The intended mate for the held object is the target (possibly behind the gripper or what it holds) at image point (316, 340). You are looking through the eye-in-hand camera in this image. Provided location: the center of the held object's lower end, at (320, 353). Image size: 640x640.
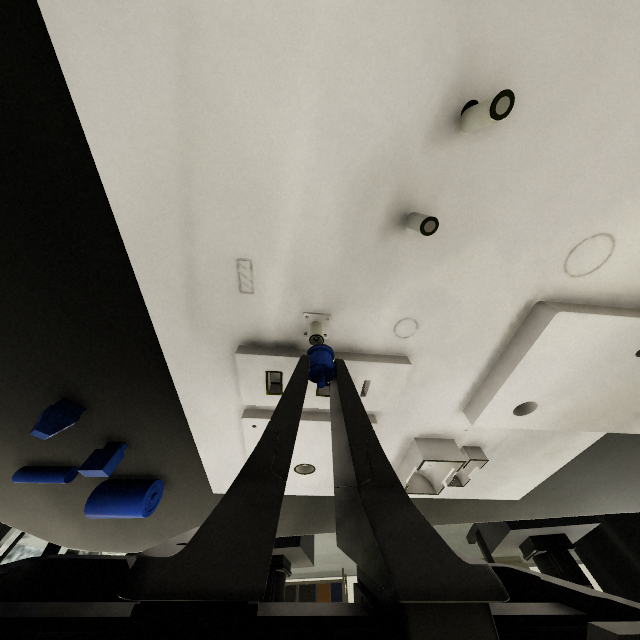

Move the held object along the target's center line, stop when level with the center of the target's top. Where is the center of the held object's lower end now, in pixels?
(320, 345)
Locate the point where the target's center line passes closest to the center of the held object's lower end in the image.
(316, 349)
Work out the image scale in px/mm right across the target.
1.8
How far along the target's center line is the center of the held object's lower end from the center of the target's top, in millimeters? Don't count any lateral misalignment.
7.4 mm
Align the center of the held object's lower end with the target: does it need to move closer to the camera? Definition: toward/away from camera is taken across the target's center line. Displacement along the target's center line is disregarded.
Yes
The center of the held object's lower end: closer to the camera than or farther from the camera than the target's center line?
Farther
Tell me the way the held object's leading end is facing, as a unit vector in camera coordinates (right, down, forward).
[-0.02, -0.51, 0.86]
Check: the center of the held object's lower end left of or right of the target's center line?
Right
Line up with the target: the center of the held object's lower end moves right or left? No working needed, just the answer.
Left
